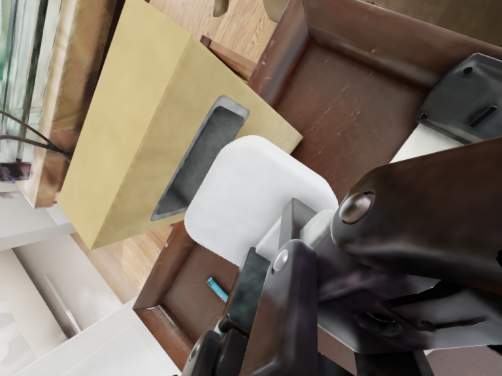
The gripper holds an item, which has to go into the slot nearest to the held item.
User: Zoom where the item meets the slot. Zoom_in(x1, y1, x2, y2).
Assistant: zoom_in(80, 30, 330, 280)
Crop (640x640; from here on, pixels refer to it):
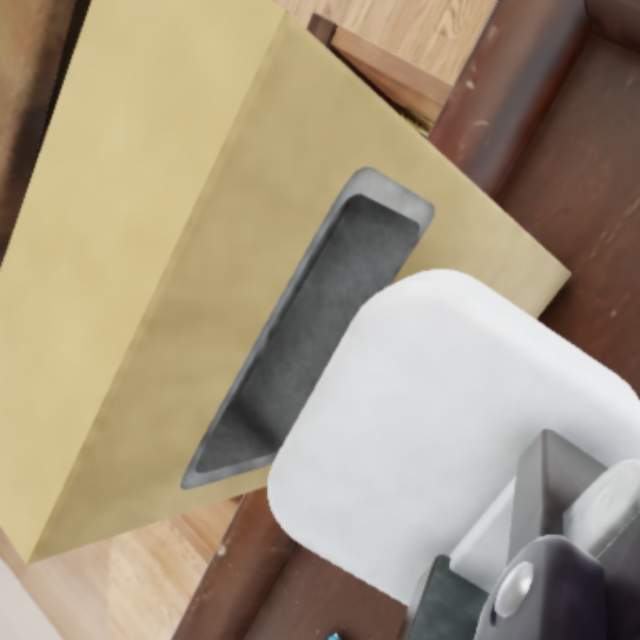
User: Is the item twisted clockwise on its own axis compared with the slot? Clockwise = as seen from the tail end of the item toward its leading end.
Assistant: No
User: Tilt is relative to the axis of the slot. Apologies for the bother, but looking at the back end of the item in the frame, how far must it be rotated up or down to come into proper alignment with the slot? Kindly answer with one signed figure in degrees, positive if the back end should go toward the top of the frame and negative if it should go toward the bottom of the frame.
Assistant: -11°
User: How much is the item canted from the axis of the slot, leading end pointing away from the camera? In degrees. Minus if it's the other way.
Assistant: -16
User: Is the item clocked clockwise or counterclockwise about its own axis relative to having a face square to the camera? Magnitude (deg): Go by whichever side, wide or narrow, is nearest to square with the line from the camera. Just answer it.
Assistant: Counterclockwise, 26 degrees
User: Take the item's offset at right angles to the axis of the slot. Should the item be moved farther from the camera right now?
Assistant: Yes
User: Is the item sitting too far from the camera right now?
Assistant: No
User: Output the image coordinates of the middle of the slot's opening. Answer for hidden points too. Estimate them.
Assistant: (305, 350)
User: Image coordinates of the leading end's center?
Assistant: (328, 378)
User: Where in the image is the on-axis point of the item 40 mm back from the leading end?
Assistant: (501, 493)
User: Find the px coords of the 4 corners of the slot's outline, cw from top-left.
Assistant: (351, 186), (423, 226), (276, 454), (183, 477)
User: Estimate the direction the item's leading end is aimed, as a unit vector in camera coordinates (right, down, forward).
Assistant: [-0.83, -0.56, -0.05]
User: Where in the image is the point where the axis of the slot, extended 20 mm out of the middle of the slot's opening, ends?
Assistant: (371, 415)
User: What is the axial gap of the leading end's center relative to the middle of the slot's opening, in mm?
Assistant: 10 mm
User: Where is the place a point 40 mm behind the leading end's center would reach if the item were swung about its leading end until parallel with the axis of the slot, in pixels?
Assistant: (483, 528)
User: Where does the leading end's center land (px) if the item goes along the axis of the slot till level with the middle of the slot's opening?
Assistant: (295, 346)
